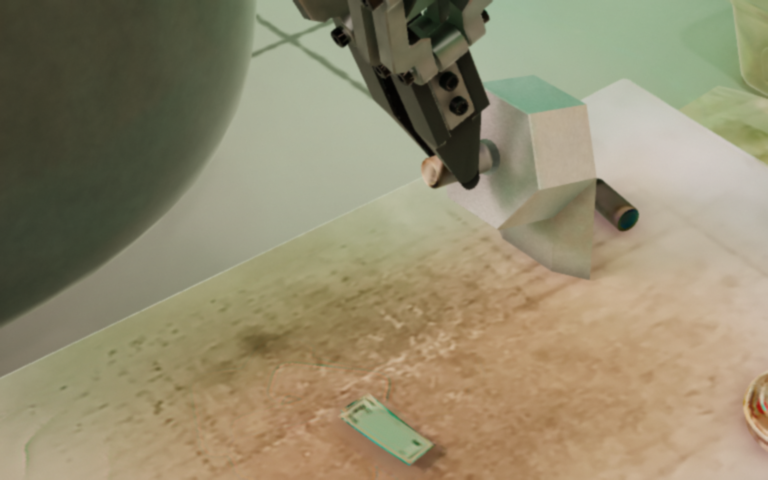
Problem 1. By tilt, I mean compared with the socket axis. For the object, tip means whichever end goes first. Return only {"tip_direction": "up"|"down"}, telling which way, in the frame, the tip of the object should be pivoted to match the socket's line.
{"tip_direction": "down"}
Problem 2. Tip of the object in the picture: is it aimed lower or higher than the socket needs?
higher
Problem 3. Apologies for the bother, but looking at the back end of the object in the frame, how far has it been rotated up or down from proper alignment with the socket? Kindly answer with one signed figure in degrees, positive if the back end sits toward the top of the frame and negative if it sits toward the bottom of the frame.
-6°
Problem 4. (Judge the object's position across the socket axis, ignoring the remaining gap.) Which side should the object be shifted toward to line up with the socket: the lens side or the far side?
the far side
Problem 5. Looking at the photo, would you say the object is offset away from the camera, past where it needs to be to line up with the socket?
No
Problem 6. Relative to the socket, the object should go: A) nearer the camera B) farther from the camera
B
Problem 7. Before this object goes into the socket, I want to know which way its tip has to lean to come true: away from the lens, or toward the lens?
Away from the lens
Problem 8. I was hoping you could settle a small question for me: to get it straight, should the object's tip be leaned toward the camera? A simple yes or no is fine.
No
